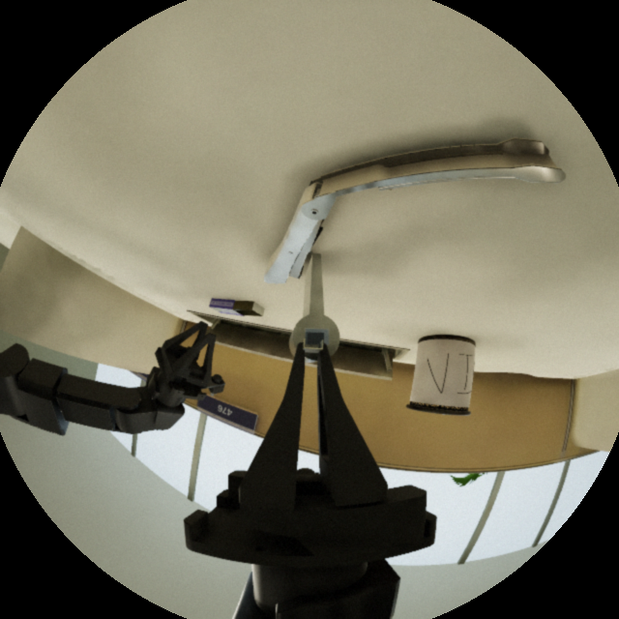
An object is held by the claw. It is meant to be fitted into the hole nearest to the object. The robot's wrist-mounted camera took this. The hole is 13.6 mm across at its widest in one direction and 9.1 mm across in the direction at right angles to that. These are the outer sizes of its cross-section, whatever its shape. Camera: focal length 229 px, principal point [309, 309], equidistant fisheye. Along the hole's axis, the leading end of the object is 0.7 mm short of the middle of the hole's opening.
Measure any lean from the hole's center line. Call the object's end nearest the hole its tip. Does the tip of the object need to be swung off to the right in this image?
No.

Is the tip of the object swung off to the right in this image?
Yes.

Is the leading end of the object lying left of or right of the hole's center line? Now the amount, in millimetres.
left, 4 mm

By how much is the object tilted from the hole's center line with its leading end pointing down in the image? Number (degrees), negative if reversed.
0

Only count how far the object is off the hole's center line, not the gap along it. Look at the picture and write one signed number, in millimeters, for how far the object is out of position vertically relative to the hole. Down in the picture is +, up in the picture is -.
+7 mm

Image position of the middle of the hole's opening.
[317, 336]

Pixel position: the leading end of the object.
[310, 348]

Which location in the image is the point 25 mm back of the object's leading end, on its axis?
[313, 344]

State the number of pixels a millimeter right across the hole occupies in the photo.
1.7

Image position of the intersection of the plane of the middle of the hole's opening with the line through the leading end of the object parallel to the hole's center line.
[310, 348]

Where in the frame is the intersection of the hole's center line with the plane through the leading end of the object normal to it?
[317, 336]

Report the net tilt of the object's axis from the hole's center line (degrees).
6°
